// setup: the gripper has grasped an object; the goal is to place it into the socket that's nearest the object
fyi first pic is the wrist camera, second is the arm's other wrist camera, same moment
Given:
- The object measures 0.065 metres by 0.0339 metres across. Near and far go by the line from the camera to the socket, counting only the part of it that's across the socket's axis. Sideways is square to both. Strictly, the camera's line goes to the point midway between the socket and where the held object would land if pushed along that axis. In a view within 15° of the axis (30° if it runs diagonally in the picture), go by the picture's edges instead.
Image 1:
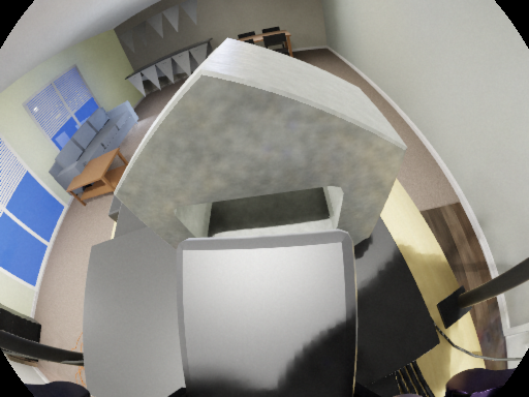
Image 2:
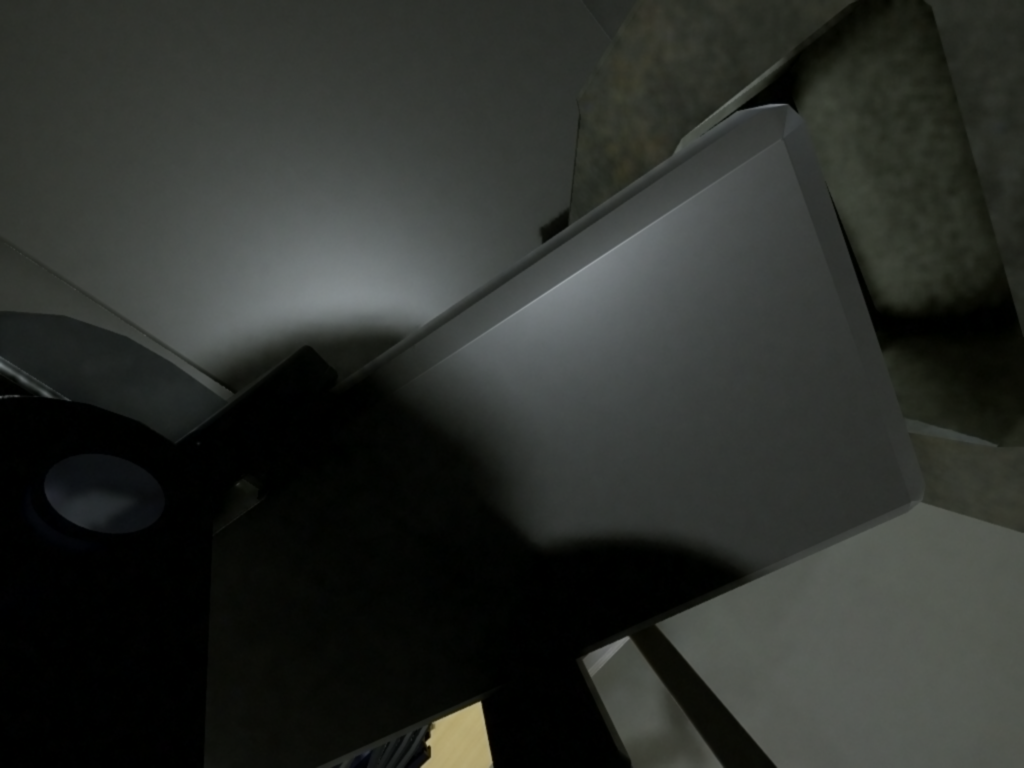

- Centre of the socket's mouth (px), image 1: [260, 222]
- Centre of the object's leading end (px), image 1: [264, 239]
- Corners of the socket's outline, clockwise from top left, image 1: [168, 208], [345, 184], [336, 232], [204, 246]
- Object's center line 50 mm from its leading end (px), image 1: [269, 356]
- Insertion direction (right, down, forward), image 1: [-0.02, -0.79, 0.61]
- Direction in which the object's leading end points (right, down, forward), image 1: [-0.04, -0.95, 0.31]
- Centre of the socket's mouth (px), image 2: [827, 281]
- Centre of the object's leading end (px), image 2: [792, 313]
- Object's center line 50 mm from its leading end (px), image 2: [544, 453]
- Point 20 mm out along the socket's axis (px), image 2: [748, 353]
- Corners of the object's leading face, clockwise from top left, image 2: [675, 168], [807, 78], [941, 497], [785, 417]
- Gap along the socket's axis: 6.7 mm
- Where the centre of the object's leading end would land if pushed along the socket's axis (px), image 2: [817, 290]
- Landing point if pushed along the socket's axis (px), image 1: [264, 224]

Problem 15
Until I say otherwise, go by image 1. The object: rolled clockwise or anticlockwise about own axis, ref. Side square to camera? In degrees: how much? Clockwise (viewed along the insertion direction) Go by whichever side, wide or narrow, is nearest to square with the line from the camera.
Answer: Anticlockwise, 9.4 degrees

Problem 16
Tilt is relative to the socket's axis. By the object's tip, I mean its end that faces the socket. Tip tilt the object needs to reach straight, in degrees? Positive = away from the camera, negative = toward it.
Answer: +19.3°

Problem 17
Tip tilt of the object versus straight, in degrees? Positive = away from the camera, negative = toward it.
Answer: -19.3°

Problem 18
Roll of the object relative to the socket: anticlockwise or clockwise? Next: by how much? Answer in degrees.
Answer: Clockwise, 0.7 degrees

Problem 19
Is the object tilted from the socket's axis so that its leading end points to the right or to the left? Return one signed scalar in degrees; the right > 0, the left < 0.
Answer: -1.0

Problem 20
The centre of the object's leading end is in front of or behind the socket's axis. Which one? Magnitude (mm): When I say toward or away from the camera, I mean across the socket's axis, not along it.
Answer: Behind, 1.8 mm
